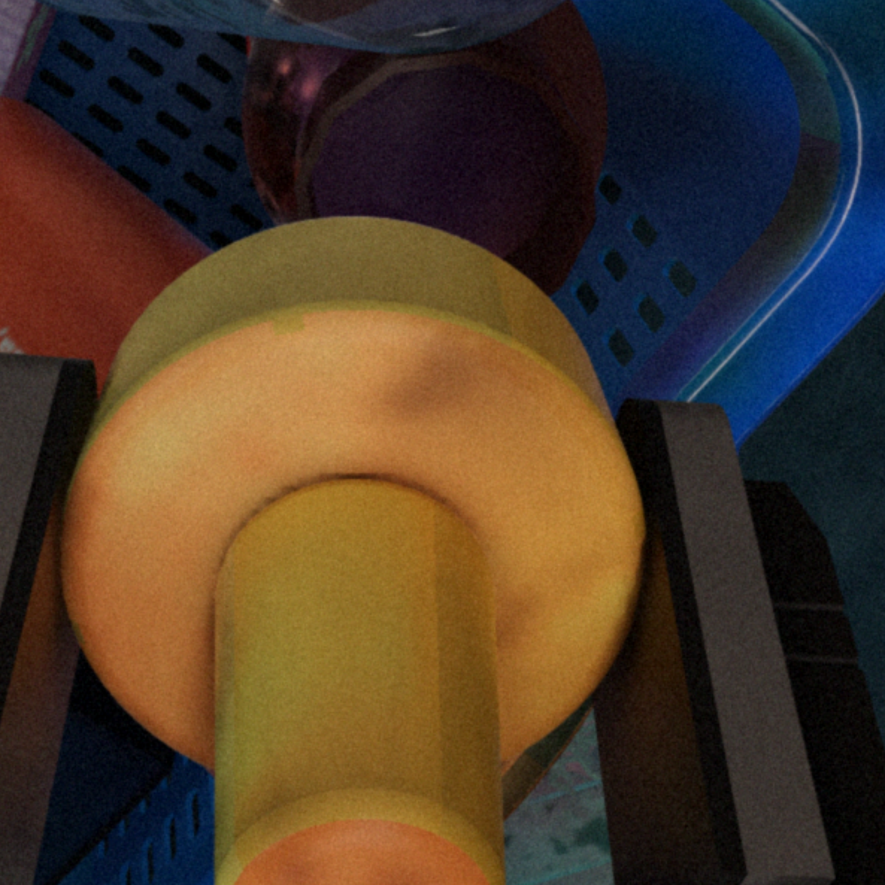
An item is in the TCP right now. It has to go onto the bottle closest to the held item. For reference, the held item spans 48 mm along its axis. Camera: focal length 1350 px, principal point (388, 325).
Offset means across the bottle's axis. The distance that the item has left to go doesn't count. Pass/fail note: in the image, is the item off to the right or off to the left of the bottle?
Off to the left
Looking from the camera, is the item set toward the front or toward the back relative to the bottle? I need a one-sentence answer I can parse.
It is set toward the back.
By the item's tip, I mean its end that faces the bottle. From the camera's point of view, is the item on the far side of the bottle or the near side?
The far side
